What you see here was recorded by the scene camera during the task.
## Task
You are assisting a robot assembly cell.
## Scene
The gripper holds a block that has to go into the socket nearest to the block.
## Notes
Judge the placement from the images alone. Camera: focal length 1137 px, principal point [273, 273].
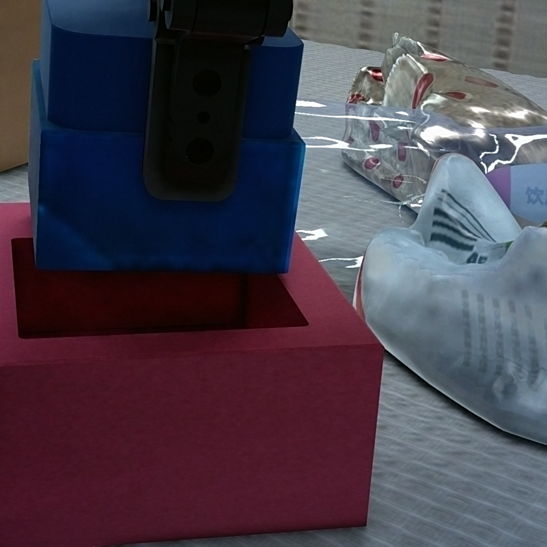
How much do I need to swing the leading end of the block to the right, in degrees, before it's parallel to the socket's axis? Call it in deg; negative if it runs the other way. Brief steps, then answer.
Leading end at [150, 221]
10 mm back along its center line: [153, 188]
If it were straight, that would be at [150, 187]
The difference has a component of 2.2 px to the right
At about 3.68 px/mm, that's 2.2 / 3.68 = 0.6 mm
Its top leans asin(0.6 / 10) = 3° that way, so its leading end points to the left
=> +3
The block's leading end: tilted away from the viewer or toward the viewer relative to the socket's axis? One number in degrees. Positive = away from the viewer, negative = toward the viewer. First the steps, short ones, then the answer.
Leading end at [150, 221]
10 mm back along its center line: [153, 188]
If it were straight, that would be at [150, 187]
The difference has a component of 0.7 px toward the viewer
At about 1.07 px/mm, that's 0.7 / 1.07 = 0.7 mm
Its top leans asin(0.7 / 10) = 4° that way, so its leading end points away from the viewer
=> +4
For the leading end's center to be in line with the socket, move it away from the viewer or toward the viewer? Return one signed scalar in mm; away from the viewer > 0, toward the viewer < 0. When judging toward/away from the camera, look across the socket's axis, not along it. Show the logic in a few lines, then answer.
Leading end at [150, 221], socket at [149, 278]
Gap along the axis ≈ 6.8 mm
Pushed straight in, it lands at [149, 244]
Its miss has a component of 33.7 px away from the viewer
Scale that way ≈ 1.31 px/mm
Offset = 33.7 / 1.31 = 25.7 mm
=> -25.7
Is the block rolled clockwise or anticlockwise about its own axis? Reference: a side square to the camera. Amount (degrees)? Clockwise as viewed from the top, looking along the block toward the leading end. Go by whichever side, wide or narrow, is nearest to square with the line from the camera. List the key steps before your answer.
Across its leading end, its midline runs from [31, 218] to [263, 225]
Square to the camera, that would run from [32, 211] to [265, 232]
So it's rolled about 9° anticlockwise
=> anticlockwise, 9 degrees
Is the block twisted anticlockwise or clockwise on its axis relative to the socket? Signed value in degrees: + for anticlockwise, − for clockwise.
0
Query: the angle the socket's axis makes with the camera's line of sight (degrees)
68 degrees
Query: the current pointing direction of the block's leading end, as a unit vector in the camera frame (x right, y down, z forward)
[-0.12, 0.90, 0.41]
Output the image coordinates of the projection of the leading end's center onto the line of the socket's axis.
[149, 254]
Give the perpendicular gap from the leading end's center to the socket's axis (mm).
25.7 mm
